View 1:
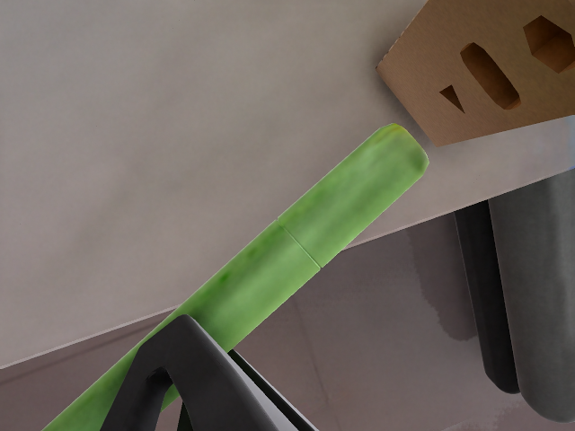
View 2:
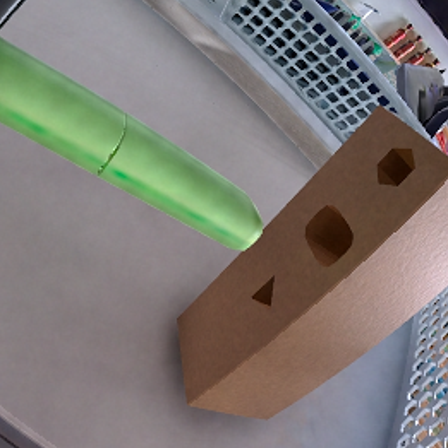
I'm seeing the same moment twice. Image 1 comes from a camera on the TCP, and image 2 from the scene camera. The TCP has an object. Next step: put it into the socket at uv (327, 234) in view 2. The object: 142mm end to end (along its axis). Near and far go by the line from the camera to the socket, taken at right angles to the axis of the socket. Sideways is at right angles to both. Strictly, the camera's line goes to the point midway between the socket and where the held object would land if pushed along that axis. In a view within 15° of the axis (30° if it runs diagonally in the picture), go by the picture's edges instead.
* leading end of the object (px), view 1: [411, 141]
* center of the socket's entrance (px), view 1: [489, 77]
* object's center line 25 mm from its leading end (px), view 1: [336, 209]
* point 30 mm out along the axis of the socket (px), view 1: [386, 161]
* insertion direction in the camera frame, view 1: [0.77, -0.63, -0.05]
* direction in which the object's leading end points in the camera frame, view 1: [0.74, -0.67, 0.01]
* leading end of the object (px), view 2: [248, 226]
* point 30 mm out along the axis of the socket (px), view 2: [240, 177]
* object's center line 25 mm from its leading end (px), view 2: [162, 172]
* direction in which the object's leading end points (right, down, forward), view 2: [0.74, 0.41, 0.54]
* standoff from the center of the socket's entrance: 20.5 mm
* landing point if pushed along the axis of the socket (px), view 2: [305, 259]
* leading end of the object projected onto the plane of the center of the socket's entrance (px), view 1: [477, 88]
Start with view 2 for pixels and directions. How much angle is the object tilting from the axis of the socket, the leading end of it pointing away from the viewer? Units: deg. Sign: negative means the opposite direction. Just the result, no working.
4
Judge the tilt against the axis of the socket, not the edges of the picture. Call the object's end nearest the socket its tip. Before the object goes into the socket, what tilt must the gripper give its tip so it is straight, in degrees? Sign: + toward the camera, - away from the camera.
+4°
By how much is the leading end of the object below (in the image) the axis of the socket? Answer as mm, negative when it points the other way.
8.5
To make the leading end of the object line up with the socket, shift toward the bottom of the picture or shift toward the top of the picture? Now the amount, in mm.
8.5 mm up
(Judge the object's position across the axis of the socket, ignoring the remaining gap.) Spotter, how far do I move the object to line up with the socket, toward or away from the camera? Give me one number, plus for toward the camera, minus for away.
+2.1 mm
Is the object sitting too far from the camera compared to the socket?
Yes
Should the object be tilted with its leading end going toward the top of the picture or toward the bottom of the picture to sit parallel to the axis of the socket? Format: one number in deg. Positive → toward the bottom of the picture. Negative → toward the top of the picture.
-2
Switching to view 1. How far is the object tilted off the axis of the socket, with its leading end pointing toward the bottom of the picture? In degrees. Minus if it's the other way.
-3
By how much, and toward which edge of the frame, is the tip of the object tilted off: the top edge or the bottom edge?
3° toward the top edge
